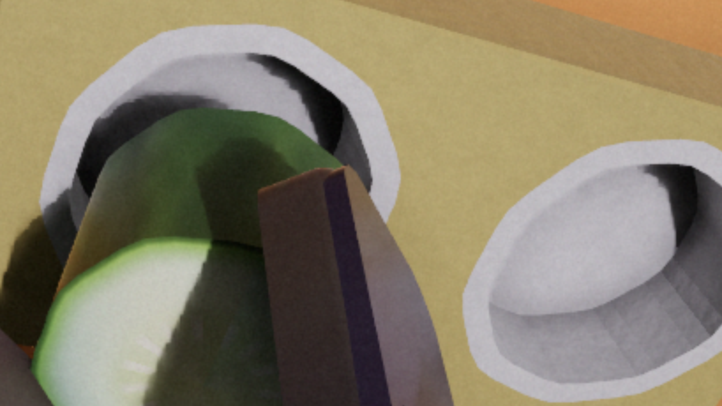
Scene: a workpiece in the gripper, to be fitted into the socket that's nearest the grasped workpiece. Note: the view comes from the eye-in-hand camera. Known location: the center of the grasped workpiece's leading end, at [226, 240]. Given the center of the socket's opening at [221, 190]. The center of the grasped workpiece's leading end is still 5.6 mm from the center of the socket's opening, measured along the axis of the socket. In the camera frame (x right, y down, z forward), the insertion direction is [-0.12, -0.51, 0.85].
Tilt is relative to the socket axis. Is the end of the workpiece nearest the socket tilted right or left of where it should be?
right
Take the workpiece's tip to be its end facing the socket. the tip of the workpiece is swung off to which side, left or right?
right
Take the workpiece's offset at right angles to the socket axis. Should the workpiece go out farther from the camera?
No
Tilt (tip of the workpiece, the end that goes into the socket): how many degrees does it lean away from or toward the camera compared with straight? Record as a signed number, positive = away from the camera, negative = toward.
4°
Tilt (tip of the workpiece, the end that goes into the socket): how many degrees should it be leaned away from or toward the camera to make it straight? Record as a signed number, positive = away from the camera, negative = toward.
-4°
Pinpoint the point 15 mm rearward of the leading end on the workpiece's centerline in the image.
[211, 329]
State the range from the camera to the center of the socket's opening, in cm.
12.4 cm
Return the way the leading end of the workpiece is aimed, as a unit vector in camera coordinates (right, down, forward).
[0.12, -0.49, 0.87]
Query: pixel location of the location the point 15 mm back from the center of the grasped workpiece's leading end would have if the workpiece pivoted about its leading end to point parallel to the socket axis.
[249, 332]
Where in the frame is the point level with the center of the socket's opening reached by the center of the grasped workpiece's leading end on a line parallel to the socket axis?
[219, 210]
